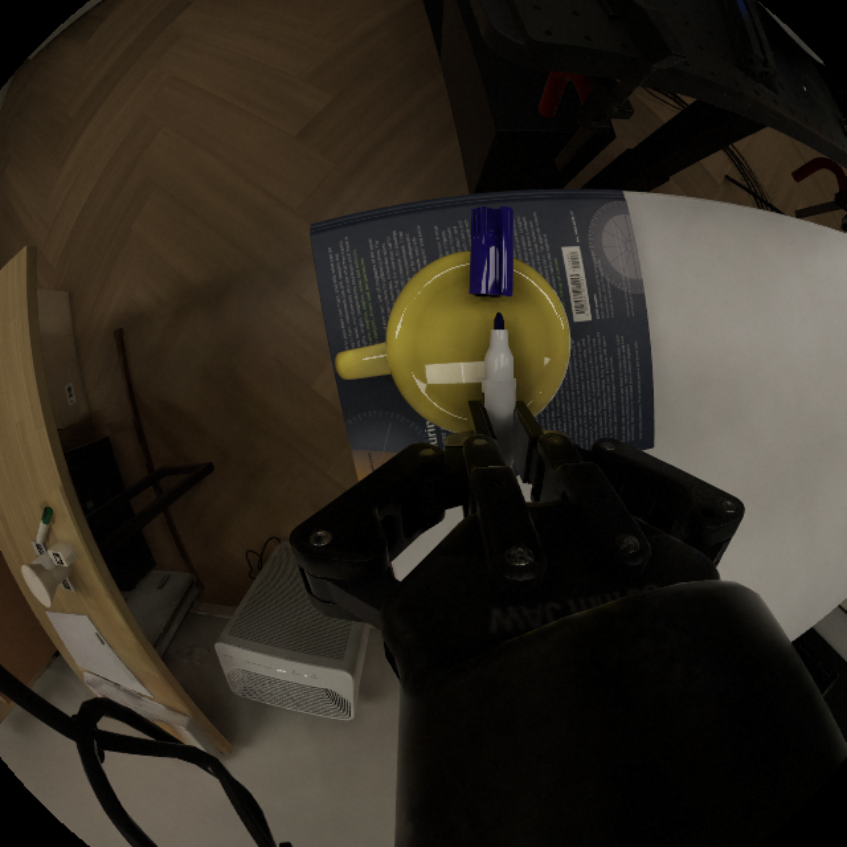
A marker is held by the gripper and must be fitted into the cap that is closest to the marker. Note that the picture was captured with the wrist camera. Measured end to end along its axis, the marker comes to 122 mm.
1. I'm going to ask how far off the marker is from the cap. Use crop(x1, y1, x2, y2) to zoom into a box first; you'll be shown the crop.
crop(420, 260, 560, 400)
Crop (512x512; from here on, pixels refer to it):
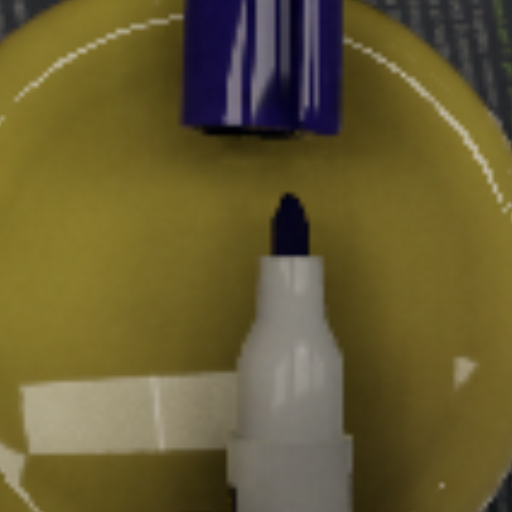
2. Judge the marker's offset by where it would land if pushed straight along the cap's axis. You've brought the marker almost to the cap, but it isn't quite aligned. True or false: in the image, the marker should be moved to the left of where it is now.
True
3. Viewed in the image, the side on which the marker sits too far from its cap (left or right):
Right
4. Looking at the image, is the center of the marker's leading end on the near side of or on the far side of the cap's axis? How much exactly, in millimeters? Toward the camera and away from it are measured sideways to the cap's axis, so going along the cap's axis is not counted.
Hard to tell from this view: probably between 20 mm to the near side and 7 mm to the far side. I'd look again from closer, or from another side.
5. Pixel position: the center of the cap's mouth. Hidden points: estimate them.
[247, 132]
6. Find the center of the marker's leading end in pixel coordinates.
[290, 192]
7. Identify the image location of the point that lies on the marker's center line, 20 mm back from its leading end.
[290, 363]
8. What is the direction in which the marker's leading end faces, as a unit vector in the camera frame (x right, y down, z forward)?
[-0.02, -0.97, -0.25]
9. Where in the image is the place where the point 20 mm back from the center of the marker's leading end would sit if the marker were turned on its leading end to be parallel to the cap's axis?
[281, 362]
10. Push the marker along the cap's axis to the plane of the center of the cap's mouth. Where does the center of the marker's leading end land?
[292, 135]
